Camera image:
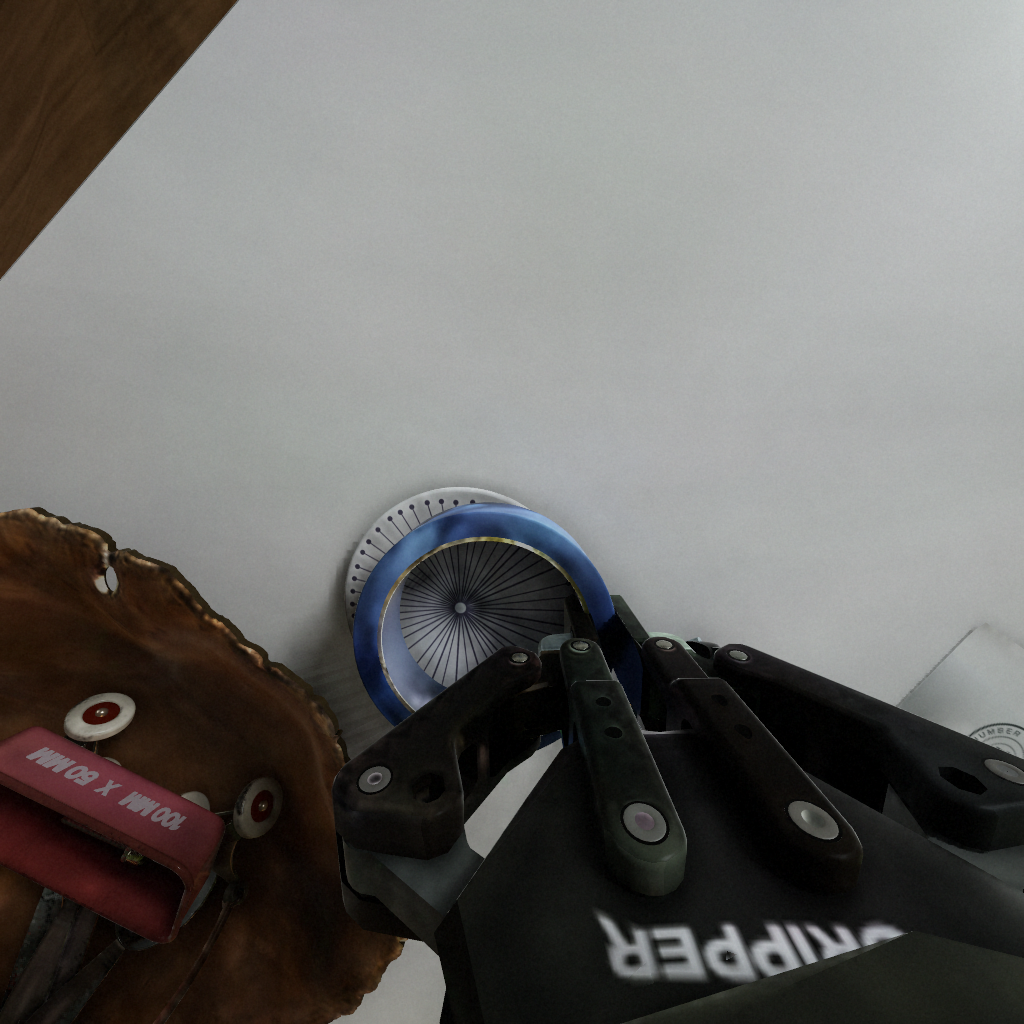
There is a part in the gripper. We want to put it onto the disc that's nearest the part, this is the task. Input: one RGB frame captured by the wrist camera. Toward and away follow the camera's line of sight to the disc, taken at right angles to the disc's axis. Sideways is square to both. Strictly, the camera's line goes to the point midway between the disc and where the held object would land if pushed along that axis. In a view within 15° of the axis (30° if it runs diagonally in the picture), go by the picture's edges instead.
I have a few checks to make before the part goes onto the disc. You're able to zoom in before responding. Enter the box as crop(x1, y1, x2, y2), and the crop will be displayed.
crop(230, 410, 830, 1010)
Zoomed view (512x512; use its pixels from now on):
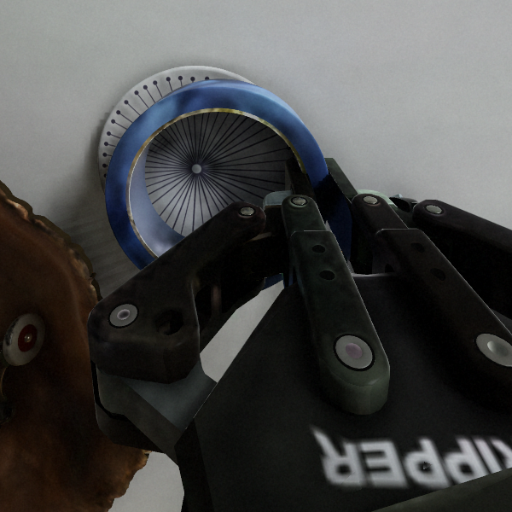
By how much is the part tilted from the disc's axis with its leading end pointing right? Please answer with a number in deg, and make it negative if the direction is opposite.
-4
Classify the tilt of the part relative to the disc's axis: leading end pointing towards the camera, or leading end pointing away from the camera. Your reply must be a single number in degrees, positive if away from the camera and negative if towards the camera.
2
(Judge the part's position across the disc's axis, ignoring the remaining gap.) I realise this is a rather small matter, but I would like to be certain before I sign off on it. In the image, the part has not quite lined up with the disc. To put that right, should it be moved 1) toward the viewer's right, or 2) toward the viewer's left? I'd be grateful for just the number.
2
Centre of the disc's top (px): [196, 169]
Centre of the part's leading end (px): [220, 175]
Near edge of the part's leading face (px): [258, 86]
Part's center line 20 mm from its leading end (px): [218, 194]
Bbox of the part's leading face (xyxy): [123, 78, 316, 263]
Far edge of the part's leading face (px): [185, 257]
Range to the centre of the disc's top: 18.0 cm
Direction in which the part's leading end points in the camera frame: [-0.01, -0.15, 0.99]
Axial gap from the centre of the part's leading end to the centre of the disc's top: 5 mm
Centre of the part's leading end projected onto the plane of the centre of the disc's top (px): [221, 171]
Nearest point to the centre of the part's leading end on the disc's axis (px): [194, 172]
